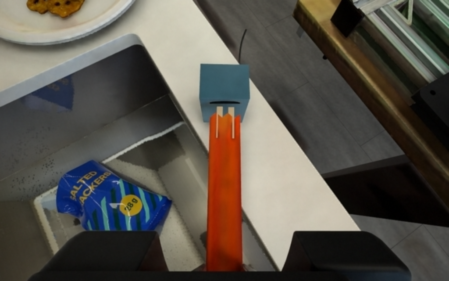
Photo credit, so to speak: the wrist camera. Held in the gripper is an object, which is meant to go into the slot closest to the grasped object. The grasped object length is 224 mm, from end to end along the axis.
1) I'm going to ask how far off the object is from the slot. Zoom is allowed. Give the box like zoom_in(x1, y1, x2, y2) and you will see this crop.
zoom_in(180, 90, 320, 230)
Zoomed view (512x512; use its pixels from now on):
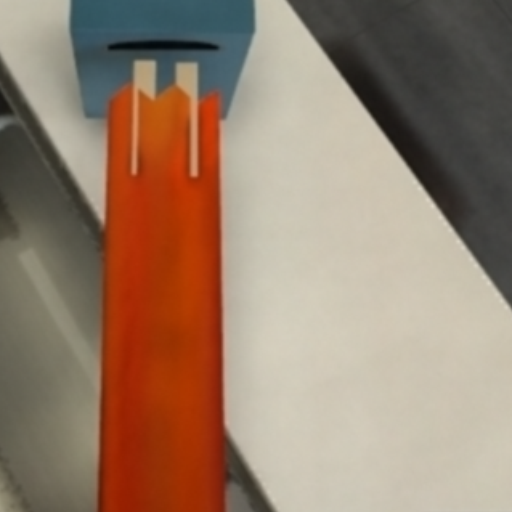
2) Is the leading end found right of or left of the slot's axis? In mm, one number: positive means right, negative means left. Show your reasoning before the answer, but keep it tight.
Leading end at (165,63), slot at (163,45)
Gap along the axis ≈ 5.5 mm
Pushed straight in, it lands at (165,42)
Its miss has a component of 2.5 px right
Scale that way ≈ 4.2 px/mm
Offset = 2.5 / 4.2 = 0.6 mm
Answer: 0.6
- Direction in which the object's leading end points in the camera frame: [0.01, -0.96, 0.27]
